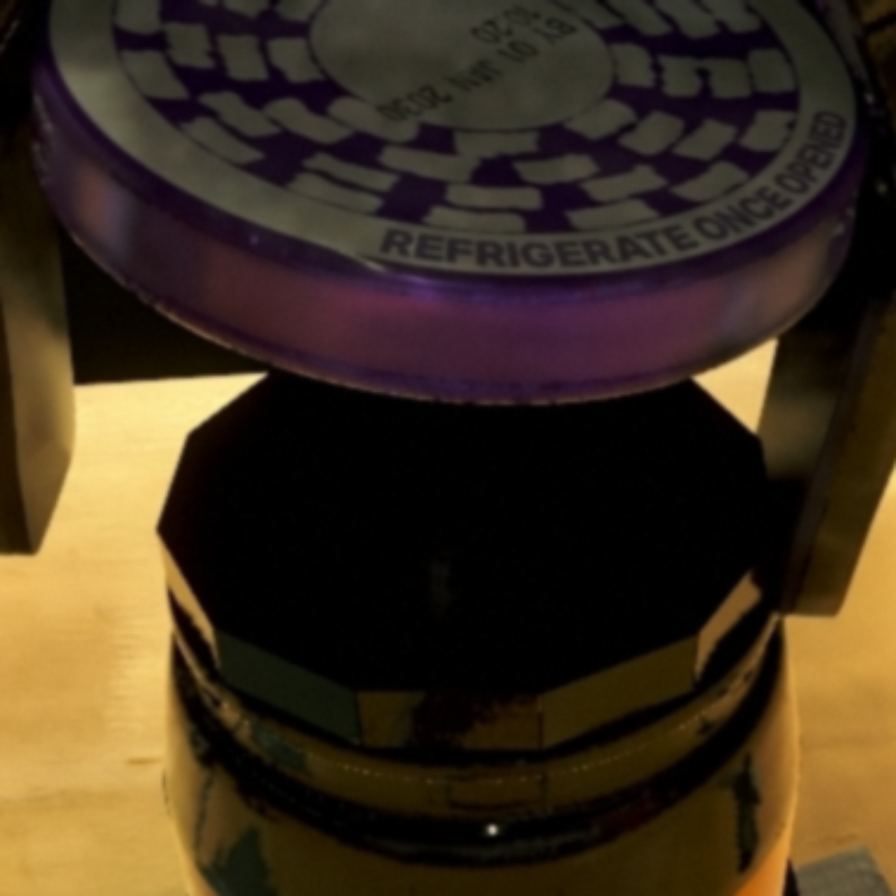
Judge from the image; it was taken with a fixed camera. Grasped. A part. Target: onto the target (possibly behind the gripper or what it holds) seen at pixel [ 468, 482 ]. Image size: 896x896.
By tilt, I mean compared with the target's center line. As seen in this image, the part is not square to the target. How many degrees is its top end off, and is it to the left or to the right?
7 degrees, to the right
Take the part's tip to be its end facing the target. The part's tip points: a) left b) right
a
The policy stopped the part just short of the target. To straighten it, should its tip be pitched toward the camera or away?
Its tip should be pitched toward the camera.
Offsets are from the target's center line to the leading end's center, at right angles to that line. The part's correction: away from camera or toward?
Toward the camera.
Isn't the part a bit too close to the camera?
No
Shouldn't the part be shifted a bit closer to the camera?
Yes
